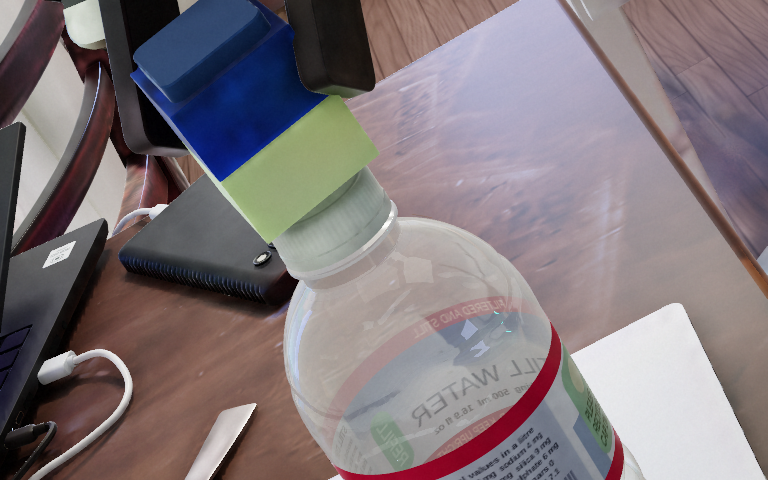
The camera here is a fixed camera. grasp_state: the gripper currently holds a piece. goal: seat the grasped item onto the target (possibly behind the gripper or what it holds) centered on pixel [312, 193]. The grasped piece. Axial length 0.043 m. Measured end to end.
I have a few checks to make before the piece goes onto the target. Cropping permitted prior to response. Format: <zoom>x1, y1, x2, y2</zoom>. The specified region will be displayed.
<zoom>160, 20, 480, 340</zoom>
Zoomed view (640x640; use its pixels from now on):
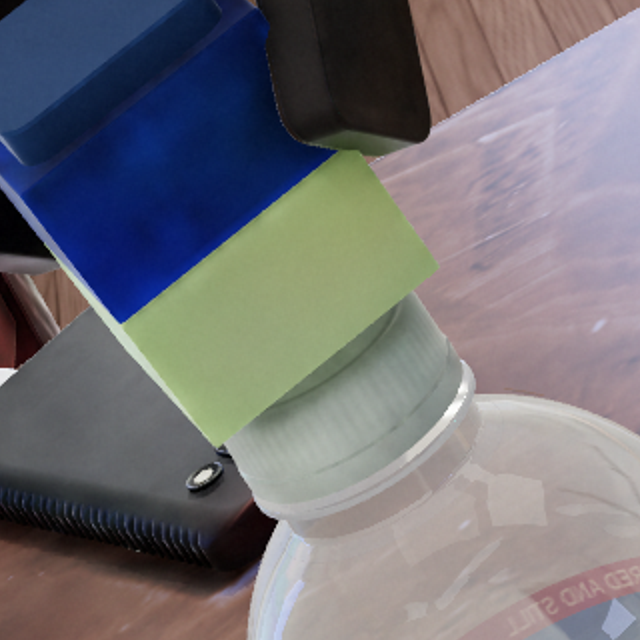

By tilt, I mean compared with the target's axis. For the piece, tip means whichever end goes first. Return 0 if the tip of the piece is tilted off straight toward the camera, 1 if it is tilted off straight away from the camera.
1

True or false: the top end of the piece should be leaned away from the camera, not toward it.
True

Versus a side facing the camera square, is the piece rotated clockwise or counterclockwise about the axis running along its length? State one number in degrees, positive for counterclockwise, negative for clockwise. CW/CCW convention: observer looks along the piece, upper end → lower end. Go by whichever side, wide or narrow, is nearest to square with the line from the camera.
5

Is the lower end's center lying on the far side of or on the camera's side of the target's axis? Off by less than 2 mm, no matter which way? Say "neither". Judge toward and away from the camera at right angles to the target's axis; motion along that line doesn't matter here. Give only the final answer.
neither
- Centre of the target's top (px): (305, 346)
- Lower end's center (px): (279, 309)
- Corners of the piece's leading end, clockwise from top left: (125, 348), (336, 179), (442, 268), (217, 450)
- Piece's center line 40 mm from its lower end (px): (84, 48)
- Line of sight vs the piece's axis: 61°
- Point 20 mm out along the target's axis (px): (216, 206)
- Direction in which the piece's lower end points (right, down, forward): [0.50, 0.68, 0.53]
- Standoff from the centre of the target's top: 5.6 mm
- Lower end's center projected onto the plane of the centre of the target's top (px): (303, 348)
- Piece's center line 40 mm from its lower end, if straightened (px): (93, 22)
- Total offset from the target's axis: 0.4 mm
